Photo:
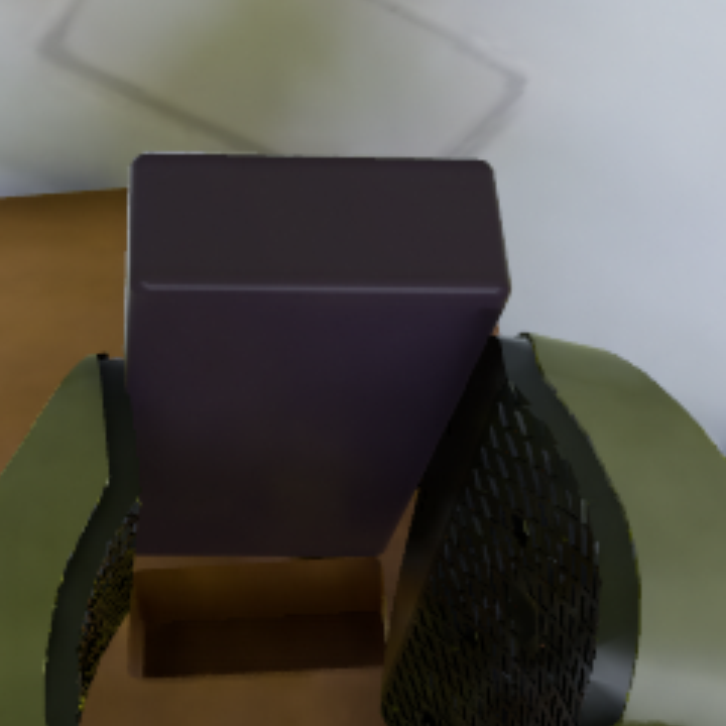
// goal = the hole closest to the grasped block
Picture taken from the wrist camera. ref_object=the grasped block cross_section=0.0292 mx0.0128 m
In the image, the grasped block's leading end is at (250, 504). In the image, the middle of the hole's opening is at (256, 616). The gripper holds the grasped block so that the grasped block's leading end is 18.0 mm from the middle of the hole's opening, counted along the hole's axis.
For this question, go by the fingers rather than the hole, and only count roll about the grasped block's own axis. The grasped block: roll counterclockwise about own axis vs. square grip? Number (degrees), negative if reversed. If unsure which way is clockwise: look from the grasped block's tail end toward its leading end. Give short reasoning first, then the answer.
Across its leading end, its midline runs from (119, 503) to (380, 505)
Square in the fingers, that would run from (119, 498) to (380, 509)
So it's rolled about 2° counterclockwise
=> 2

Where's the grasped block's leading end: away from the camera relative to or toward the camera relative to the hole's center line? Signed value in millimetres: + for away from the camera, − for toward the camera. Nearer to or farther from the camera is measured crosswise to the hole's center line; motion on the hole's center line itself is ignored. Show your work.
Leading end at (250, 504), hole at (256, 616)
Gap along the axis ≈ 18.0 mm
Pushed straight in, it lands at (262, 586)
Its miss has a component of 28.8 px away from the camera
Scale that way ≈ 7.57 px/mm
Offset = 28.8 / 7.57 = 3.8 mm
=> 3.8

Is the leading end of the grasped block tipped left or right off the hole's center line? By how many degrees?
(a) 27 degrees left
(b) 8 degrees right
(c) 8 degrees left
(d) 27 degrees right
c

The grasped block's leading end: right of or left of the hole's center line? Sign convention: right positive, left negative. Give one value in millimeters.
1.1

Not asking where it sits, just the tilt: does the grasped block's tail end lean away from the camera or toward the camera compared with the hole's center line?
Toward

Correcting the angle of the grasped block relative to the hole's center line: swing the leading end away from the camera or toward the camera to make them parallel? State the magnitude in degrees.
Toward, 13 degrees
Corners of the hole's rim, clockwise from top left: (130, 570), (381, 555), (393, 665), (126, 679)
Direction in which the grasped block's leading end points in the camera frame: [-0.05, 0.54, 0.84]
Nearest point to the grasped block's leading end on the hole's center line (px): (244, 535)
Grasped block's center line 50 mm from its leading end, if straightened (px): (205, 187)
